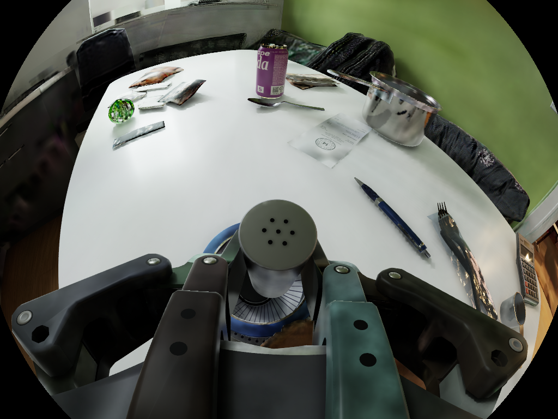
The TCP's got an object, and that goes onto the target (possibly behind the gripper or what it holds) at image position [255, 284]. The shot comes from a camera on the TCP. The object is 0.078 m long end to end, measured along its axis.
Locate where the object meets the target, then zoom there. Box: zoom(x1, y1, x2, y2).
zoom(200, 210, 360, 370)
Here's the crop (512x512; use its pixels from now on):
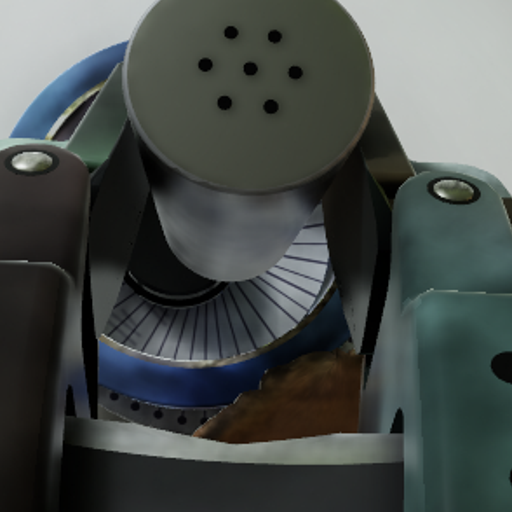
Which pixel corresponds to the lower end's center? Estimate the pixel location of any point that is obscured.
(229, 215)
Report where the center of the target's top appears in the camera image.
(177, 237)
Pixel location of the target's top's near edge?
(172, 295)
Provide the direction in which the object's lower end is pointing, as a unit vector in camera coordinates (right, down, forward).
[-0.07, 0.53, 0.84]
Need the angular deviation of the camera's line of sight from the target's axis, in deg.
16
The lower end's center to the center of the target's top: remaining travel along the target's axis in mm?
12.6 mm
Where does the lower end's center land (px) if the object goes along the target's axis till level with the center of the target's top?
(226, 230)
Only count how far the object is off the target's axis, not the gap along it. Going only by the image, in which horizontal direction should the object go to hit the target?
Leftward
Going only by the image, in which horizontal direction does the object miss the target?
Rightward
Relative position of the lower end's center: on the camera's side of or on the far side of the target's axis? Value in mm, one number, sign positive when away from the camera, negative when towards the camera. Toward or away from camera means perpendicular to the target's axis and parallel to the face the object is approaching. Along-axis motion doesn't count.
+2.7
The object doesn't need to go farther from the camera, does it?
No, it doesn't.
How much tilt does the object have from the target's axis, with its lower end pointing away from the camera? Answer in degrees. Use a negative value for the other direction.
+5
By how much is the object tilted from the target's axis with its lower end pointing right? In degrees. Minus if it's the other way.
+1
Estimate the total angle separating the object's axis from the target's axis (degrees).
5
